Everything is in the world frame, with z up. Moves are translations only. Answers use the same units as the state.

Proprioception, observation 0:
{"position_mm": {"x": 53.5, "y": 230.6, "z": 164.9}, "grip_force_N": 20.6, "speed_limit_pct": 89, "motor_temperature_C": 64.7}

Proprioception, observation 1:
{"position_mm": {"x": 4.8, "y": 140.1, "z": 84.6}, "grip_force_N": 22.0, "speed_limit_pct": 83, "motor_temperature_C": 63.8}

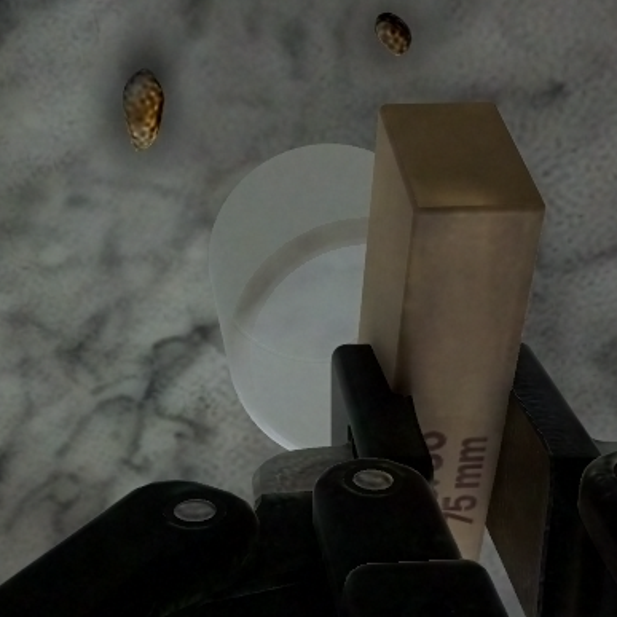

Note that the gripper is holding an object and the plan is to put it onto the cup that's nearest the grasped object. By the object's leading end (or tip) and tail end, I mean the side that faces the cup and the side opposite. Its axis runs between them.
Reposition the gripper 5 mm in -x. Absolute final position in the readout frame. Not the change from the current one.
{"x": -0.2, "y": 140.1, "z": 84.6}

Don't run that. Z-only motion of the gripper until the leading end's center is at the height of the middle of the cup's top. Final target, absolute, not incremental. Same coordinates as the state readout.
{"x": 4.8, "y": 140.1, "z": 57.0}
